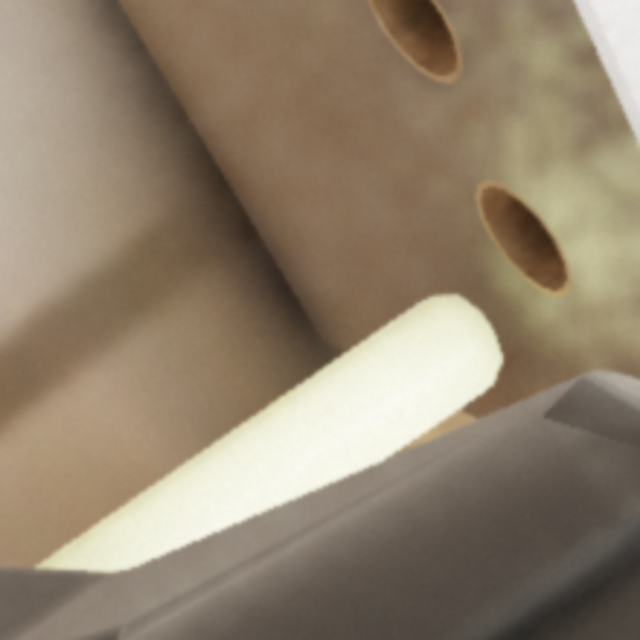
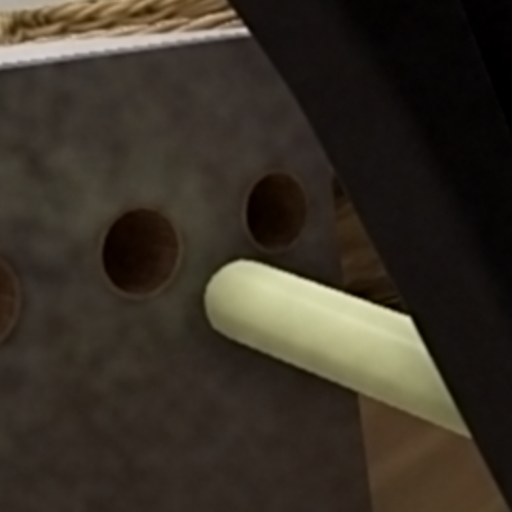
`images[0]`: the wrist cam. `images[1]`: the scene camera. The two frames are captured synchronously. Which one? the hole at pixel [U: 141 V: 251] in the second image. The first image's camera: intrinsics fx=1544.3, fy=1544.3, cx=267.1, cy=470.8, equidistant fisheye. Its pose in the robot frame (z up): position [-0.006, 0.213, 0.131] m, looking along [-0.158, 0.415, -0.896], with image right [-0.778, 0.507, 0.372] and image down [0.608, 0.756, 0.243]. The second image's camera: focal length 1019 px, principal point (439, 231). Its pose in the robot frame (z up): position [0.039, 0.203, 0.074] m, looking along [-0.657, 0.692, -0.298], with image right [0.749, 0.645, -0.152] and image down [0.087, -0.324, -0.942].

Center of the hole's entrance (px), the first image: (523, 239)
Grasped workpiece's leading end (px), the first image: (484, 325)
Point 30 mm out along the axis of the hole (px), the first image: (142, 534)
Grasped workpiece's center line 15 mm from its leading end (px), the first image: (300, 450)
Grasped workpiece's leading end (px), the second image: (225, 293)
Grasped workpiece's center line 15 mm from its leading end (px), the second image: (332, 334)
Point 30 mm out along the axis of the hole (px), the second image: (372, 293)
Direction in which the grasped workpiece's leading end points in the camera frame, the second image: [-0.75, -0.20, 0.63]
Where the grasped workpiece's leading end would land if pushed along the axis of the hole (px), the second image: (207, 289)
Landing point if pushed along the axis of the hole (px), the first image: (515, 300)
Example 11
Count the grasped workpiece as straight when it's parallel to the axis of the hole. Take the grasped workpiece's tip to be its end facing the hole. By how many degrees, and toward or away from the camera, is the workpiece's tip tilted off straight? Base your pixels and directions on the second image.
2.3 degrees, toward the camera.
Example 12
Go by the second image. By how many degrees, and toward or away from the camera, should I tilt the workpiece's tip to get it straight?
2.3 degrees, away from the camera.
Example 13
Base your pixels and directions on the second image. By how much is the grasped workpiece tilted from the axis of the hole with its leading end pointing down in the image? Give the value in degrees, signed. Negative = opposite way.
-6.3
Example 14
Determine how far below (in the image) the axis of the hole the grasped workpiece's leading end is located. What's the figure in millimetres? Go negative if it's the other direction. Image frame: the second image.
+2
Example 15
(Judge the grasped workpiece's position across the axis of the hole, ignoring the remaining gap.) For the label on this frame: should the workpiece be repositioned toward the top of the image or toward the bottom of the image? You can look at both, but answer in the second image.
Top
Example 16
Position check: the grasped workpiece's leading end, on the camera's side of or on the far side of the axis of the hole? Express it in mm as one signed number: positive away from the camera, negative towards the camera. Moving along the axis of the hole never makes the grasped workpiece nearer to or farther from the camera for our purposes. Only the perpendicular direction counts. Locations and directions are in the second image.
+8
